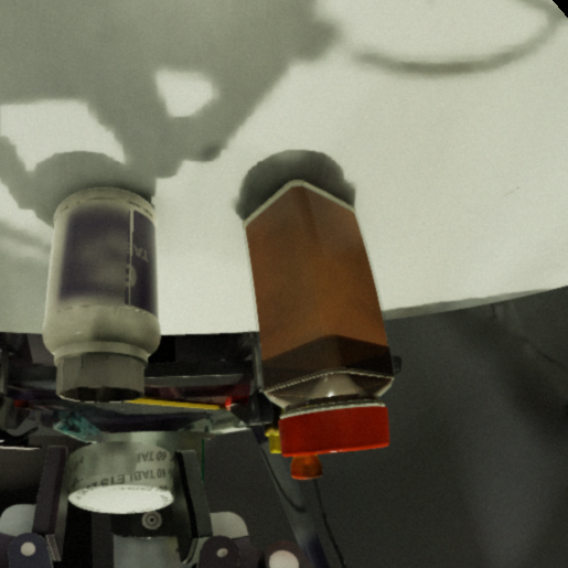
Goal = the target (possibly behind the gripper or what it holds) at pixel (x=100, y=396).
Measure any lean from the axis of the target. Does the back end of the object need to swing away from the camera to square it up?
Yes
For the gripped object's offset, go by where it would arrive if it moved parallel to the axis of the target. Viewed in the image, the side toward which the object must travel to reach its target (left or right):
Left
